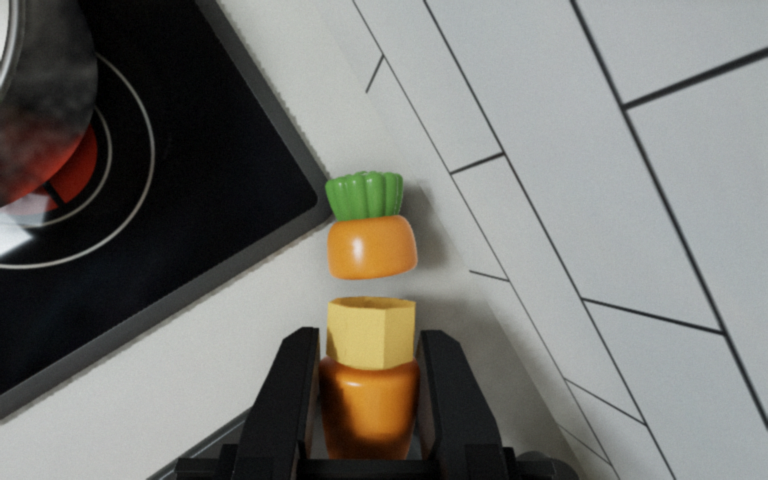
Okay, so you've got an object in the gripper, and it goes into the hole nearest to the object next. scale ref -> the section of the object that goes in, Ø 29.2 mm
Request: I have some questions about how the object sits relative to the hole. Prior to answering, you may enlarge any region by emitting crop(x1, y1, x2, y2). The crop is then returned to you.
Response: crop(220, 170, 490, 440)
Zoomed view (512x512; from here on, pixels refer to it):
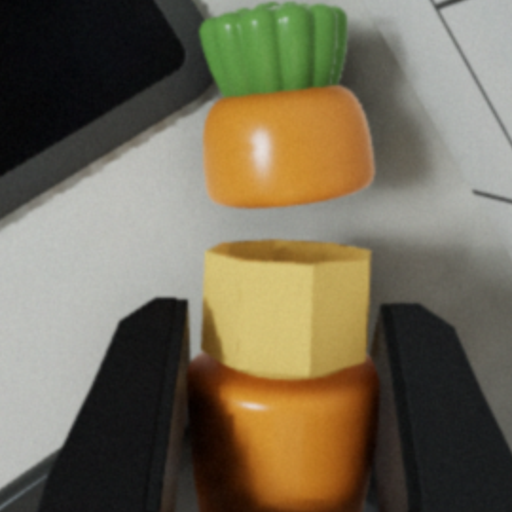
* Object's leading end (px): [290, 250]
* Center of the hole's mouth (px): [292, 192]
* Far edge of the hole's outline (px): [290, 182]
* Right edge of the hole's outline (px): [362, 184]
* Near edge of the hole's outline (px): [293, 205]
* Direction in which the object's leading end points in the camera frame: [0.04, -1.00, 0.03]
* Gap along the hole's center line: 6.9 mm
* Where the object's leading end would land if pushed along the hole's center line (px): [286, 213]
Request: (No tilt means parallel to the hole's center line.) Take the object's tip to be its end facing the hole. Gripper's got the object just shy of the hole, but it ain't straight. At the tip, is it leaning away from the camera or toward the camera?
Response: Away
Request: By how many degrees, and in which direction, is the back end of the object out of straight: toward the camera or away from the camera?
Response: 5.5°, toward the camera
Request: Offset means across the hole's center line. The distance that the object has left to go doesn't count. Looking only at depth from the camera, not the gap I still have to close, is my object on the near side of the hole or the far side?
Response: It's on the near side.
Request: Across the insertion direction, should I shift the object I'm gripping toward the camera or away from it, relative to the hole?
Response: I should shift it away from the camera.
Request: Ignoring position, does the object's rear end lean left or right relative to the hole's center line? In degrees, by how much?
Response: 8.7° left
